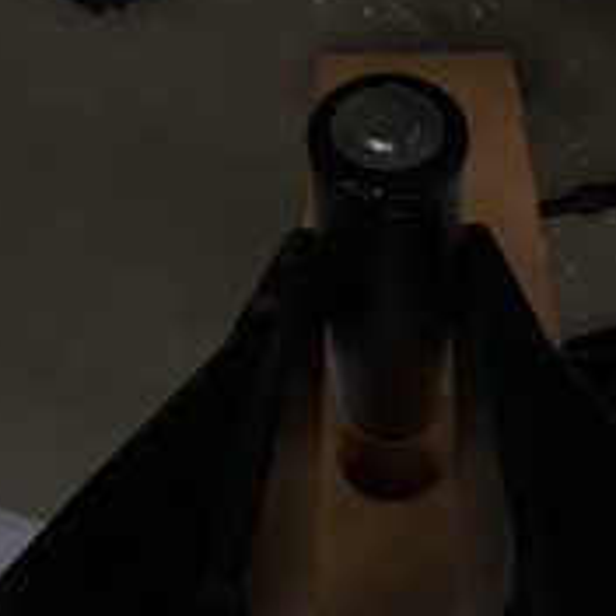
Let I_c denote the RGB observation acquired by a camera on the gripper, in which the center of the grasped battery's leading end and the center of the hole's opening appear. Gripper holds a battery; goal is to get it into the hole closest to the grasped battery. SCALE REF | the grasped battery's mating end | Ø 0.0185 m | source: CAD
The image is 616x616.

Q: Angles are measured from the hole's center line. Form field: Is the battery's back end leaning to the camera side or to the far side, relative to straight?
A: The back end leans 5° to the camera side.
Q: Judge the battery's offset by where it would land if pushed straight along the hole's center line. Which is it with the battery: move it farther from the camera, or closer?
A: Move it closer to the camera, 2 mm.
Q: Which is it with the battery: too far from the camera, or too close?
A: Too far from the camera, 2 mm.
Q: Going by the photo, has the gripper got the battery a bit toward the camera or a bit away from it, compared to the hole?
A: A bit away from the camera, 2 mm.
